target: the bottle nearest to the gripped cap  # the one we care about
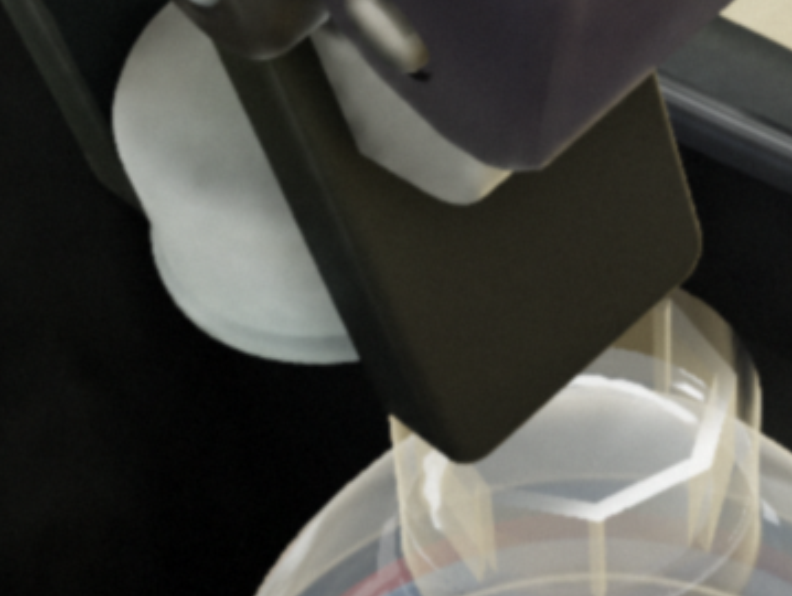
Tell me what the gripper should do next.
Tilt the gripped cap's tail end 12 degrees to the right, pivoting on its leading end. Shift the gripped cap 12 mm to the right and 5 mm nearer to the camera. Then guide it straight on.
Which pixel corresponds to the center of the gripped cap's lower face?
(373,189)
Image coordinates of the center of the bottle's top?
(574,394)
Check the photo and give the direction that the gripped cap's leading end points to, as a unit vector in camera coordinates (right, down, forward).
[0.22, 0.64, 0.73]
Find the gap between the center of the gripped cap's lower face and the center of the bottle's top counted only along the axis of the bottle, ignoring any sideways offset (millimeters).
16
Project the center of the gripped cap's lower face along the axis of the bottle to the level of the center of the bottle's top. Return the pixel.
(392,356)
